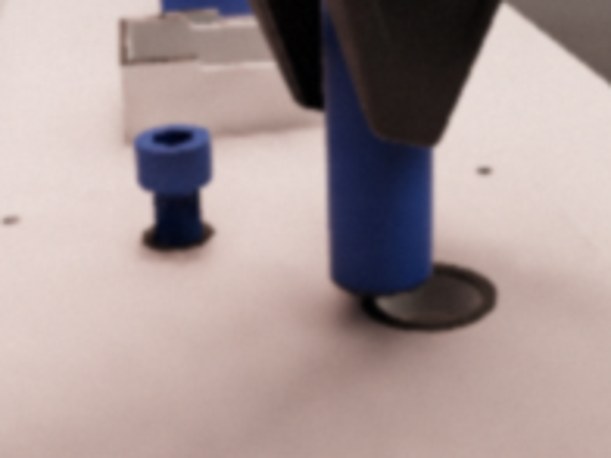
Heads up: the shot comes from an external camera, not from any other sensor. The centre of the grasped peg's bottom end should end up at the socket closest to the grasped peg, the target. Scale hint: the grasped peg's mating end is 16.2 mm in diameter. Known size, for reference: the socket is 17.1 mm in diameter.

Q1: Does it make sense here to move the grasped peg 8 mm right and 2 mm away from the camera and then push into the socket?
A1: Yes. It's already straight, so go ahead.
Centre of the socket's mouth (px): (428, 294)
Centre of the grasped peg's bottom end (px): (381, 274)
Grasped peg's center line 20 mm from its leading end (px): (379, 155)
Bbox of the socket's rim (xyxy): [375, 269, 482, 323]
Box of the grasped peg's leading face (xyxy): [329, 250, 432, 299]
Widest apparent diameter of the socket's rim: 107 px
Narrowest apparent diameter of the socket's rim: 54 px
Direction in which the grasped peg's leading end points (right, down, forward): [0.00, 0.96, 0.29]
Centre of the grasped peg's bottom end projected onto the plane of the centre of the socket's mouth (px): (381, 301)
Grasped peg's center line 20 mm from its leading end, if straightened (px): (379, 155)
